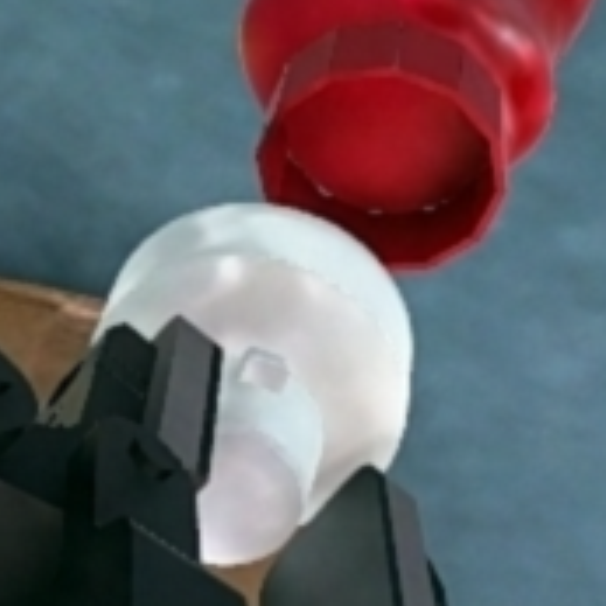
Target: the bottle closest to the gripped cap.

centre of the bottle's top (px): (381,174)
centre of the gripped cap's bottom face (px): (258,337)
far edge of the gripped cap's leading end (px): (238,461)
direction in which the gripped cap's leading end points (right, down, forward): [0.10, -0.36, 0.93]
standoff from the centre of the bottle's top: 21 mm
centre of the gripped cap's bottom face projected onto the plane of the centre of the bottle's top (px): (279,243)

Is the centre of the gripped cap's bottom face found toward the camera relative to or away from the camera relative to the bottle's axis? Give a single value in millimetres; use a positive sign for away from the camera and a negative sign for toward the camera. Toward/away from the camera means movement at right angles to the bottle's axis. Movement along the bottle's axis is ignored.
15

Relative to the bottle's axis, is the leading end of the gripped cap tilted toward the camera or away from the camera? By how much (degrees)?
away, 7°

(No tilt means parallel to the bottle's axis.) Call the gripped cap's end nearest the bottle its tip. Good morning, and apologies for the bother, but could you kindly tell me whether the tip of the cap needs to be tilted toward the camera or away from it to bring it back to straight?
Toward
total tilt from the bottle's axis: 7°
